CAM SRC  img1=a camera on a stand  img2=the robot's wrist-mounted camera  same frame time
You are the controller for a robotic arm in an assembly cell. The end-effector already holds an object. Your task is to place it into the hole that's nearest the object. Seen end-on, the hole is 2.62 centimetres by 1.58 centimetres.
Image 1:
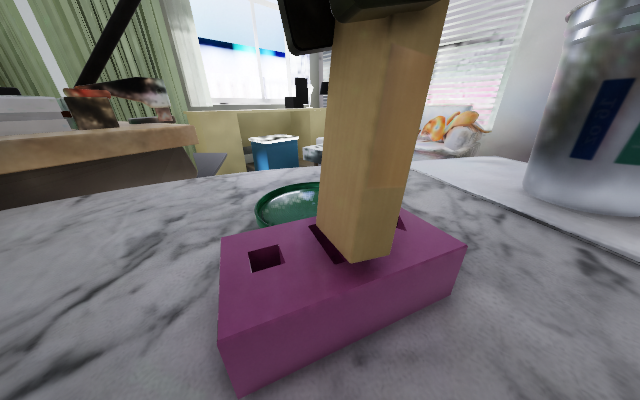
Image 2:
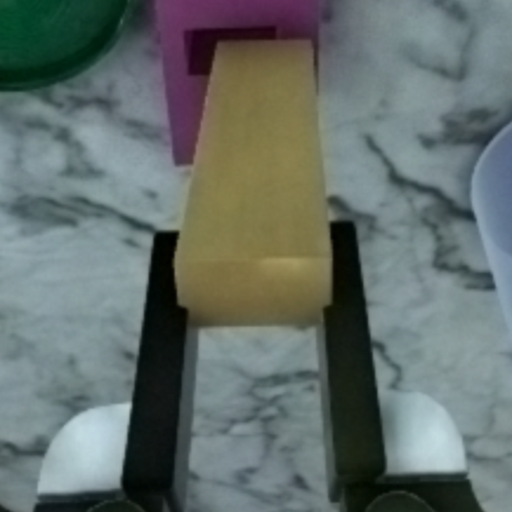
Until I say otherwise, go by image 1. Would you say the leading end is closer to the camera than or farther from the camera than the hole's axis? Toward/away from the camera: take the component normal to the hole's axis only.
closer
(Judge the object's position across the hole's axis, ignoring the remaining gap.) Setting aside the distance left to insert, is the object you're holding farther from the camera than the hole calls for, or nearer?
Nearer
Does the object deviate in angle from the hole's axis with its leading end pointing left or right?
left
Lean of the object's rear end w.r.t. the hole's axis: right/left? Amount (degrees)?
right, 5°
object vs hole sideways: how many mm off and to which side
4 mm, right
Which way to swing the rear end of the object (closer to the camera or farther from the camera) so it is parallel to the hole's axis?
closer
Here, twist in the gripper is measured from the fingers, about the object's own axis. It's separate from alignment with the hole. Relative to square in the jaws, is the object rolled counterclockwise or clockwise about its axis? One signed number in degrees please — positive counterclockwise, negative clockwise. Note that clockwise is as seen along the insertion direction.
1
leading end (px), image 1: (348, 238)
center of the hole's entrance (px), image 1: (337, 237)
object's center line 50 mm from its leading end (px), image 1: (374, 74)
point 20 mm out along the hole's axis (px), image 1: (338, 191)
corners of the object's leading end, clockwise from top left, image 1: (315, 225), (347, 221), (390, 255), (350, 265)
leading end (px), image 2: (265, 63)
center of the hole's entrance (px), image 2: (232, 51)
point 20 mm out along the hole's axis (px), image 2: (231, 99)
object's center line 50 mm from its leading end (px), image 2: (259, 190)
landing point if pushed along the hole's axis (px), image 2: (264, 51)
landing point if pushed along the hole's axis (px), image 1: (348, 251)
